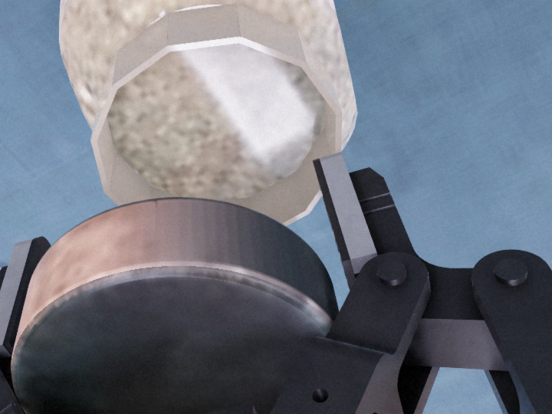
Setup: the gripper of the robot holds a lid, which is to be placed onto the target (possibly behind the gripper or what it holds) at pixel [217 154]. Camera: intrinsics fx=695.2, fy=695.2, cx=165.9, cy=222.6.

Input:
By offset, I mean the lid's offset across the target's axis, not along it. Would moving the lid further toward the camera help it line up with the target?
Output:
Yes
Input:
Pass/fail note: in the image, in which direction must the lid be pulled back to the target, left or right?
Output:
Right
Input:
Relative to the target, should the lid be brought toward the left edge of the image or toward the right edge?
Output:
It should be brought toward the right edge.
